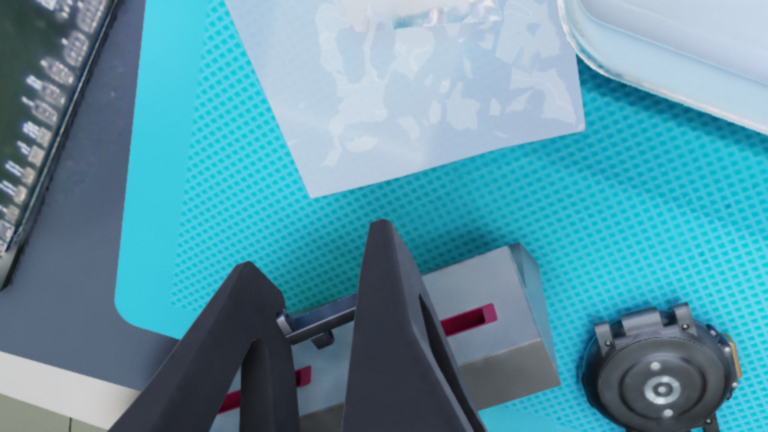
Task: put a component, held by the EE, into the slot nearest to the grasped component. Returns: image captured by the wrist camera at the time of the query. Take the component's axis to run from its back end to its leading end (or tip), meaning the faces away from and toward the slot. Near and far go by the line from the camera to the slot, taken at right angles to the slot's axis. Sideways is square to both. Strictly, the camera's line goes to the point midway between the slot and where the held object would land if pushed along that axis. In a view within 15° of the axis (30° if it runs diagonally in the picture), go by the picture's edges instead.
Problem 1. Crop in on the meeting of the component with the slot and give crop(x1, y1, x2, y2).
crop(270, 132, 570, 432)
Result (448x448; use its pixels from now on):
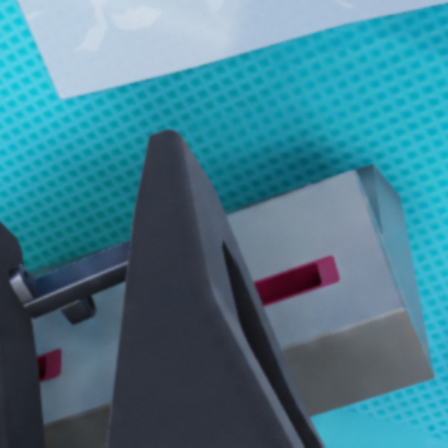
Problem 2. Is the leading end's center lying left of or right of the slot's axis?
left
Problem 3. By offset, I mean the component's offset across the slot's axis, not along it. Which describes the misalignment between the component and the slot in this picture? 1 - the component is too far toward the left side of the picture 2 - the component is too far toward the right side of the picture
1
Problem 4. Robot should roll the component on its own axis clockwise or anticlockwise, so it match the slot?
clockwise
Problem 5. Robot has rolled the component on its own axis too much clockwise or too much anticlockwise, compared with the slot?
anticlockwise
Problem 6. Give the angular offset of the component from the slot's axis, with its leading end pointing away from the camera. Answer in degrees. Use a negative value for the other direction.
0
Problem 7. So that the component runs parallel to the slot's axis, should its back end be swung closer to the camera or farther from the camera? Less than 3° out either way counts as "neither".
neither
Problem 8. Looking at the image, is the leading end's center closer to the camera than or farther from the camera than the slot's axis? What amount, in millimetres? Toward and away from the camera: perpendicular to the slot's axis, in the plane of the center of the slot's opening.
closer, 8.7 mm
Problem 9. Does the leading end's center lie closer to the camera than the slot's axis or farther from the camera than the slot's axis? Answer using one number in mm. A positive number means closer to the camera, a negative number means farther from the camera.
8.7
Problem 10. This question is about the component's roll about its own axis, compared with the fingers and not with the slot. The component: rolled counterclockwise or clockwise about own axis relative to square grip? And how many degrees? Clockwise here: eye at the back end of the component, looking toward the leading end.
counterclockwise, 7°
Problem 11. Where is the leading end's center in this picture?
[136, 295]
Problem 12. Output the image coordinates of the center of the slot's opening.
[239, 300]
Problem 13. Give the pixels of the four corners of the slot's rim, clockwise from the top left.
[162, 315], [316, 262], [322, 284], [164, 338]
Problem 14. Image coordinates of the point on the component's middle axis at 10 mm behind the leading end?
[103, 250]
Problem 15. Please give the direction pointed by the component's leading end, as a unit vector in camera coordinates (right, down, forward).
[0.41, 0.71, 0.57]
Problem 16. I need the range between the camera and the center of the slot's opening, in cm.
14.8 cm
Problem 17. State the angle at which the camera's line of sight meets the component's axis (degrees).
47°
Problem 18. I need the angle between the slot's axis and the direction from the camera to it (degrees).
43°
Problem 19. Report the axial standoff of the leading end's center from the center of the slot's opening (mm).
21.8 mm
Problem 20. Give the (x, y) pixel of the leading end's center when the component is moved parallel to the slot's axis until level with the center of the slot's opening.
[195, 380]
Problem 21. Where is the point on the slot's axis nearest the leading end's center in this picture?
[188, 213]
